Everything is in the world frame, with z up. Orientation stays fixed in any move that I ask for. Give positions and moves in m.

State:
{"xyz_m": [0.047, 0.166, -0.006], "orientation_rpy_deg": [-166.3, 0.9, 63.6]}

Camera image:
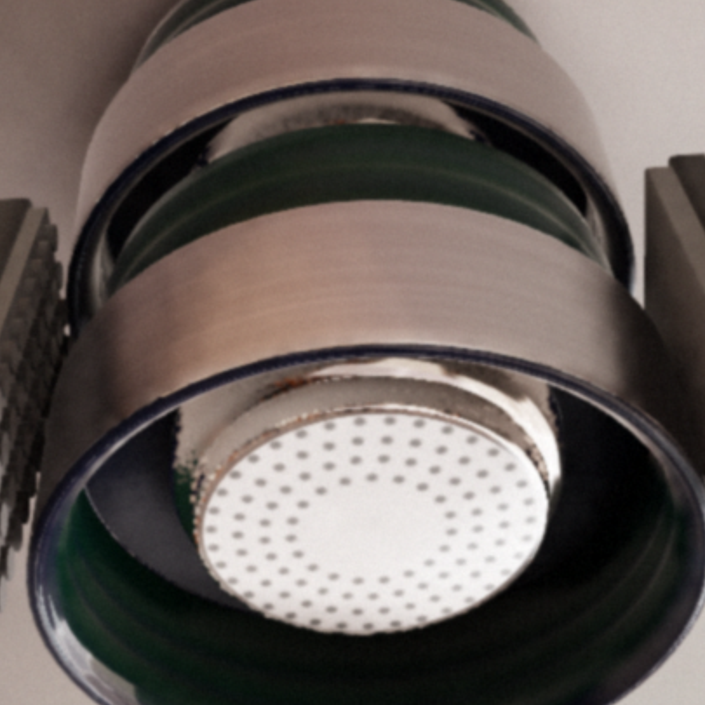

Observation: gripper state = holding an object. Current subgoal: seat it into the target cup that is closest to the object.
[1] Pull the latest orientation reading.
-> [-166.3, 0.9, 63.6]
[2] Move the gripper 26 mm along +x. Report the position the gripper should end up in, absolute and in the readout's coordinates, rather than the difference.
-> [0.073, 0.166, -0.006]
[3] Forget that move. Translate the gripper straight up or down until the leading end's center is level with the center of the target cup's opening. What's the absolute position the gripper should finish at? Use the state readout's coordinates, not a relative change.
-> [0.047, 0.166, -0.007]
